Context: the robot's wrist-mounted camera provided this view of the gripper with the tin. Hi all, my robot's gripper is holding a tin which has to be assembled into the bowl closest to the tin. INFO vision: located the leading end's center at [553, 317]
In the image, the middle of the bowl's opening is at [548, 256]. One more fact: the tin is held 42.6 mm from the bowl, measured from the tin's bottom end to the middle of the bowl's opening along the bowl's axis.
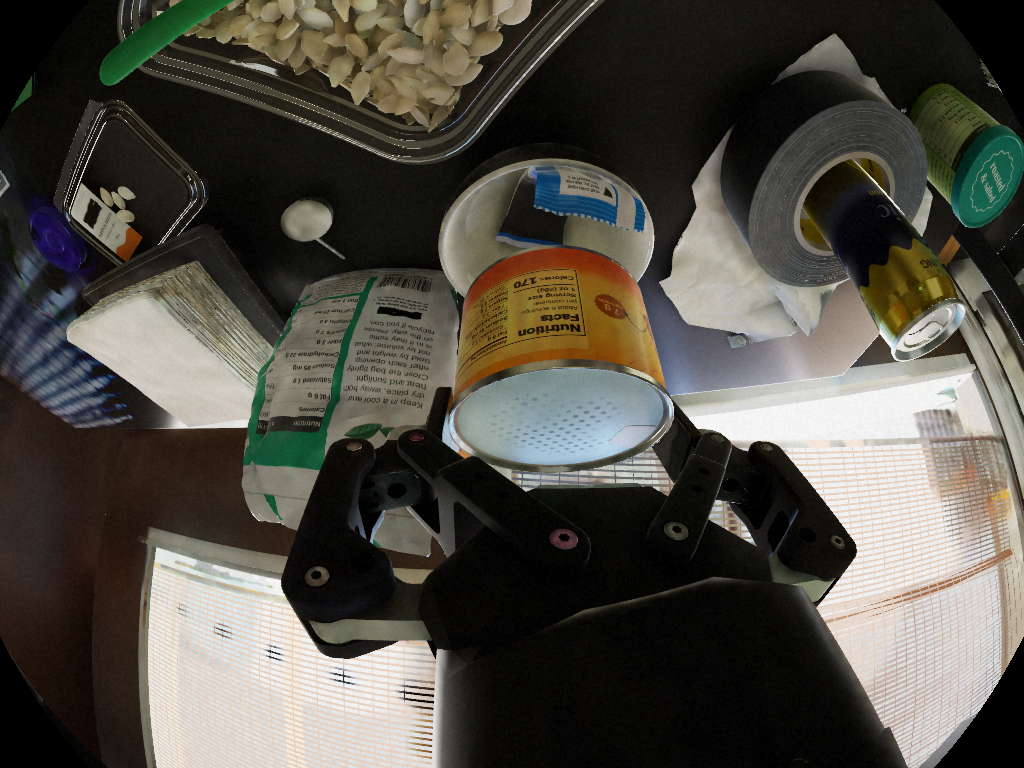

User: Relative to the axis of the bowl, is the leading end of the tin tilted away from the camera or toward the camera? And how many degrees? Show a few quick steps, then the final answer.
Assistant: If it were straight, the tin would be seen about 51° from end-on
It's seen about 47° from end-on
Its rear end leans 51 - 47 = 4° toward the camera, so its leading end points away from the camera
Answer: 4 degrees away

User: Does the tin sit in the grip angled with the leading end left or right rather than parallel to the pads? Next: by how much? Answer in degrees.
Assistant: 1 degree right

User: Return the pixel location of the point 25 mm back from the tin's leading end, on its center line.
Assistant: [556, 360]

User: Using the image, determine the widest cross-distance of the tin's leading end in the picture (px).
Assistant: 180

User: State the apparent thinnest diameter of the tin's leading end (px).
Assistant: 124

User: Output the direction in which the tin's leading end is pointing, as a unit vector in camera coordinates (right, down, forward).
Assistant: [0.01, -0.84, 0.55]

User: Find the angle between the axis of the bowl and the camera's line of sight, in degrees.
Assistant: 42

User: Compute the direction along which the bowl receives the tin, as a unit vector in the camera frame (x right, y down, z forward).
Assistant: [-0.02, -0.87, 0.50]

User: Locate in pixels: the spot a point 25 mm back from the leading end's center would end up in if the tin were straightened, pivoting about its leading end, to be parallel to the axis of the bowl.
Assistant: [558, 362]

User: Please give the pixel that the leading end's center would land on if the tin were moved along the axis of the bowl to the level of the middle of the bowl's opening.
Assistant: [546, 256]
